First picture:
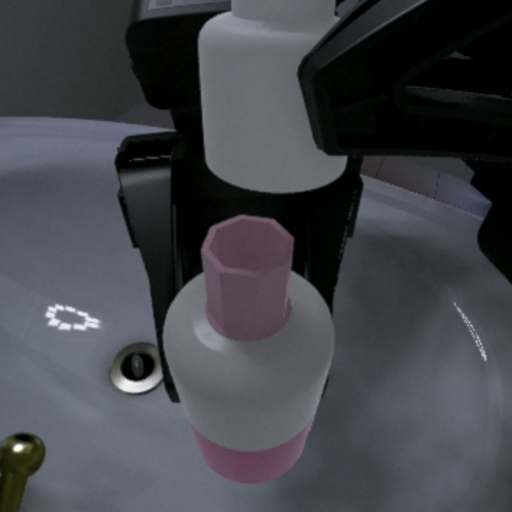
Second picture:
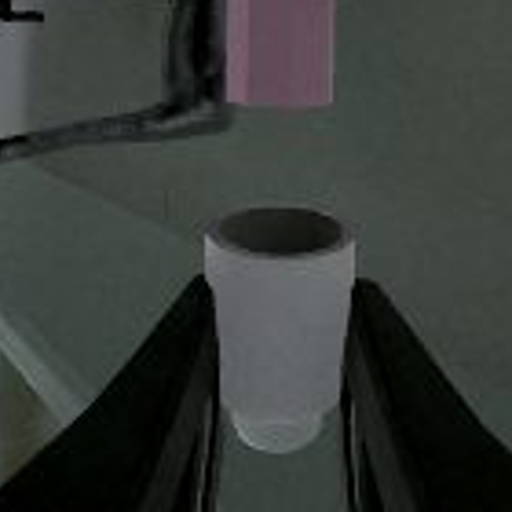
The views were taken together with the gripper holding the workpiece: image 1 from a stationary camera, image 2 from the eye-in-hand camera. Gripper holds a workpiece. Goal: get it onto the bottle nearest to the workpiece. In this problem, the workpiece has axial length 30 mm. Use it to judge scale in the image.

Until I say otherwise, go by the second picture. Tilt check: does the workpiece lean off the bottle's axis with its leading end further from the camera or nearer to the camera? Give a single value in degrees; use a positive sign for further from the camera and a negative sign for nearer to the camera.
-1
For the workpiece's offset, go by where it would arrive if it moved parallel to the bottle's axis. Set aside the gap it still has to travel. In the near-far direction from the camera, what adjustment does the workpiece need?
Move it farther from the camera.
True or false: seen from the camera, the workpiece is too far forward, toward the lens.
True
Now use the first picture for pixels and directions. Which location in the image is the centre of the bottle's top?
(248, 243)
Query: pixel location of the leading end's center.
(276, 153)
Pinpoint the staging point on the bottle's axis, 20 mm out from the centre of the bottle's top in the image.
(249, 154)
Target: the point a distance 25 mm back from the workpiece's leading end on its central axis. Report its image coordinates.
(283, 7)
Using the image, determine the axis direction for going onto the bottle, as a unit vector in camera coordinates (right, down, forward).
[-0.05, 0.61, 0.79]
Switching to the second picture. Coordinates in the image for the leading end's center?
(280, 228)
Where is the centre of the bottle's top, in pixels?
(280, 99)
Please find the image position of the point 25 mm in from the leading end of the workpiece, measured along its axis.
(277, 390)
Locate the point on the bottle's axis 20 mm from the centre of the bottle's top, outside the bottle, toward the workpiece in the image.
(278, 220)
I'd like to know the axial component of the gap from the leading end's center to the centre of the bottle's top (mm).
19.6 mm
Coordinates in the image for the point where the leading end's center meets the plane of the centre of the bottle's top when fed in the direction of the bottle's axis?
(282, 103)
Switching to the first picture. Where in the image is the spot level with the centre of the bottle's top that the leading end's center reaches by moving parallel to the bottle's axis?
(271, 239)
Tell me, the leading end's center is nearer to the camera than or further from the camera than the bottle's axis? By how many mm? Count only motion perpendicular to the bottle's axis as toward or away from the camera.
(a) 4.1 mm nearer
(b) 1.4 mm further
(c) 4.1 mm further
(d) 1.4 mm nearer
b
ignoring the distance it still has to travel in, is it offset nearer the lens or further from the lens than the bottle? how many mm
further from the lens, 1.4 mm
